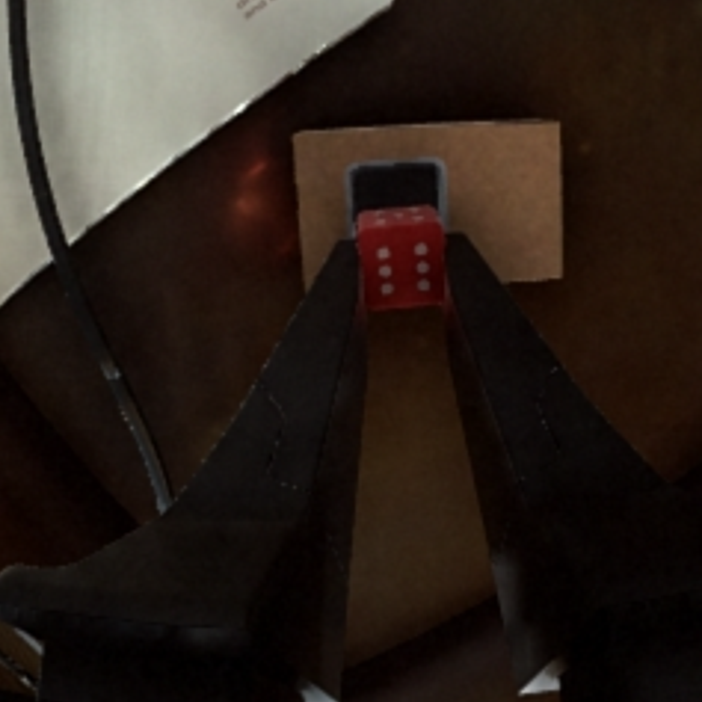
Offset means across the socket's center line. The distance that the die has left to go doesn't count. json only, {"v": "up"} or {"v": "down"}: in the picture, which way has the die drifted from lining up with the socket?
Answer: {"v": "down"}
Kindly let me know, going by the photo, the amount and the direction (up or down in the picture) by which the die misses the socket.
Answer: Down, 6.0 mm
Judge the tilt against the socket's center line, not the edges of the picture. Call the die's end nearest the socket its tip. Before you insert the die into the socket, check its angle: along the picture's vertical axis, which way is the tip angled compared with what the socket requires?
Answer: Up
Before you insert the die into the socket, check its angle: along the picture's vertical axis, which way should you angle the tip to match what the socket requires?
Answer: Down
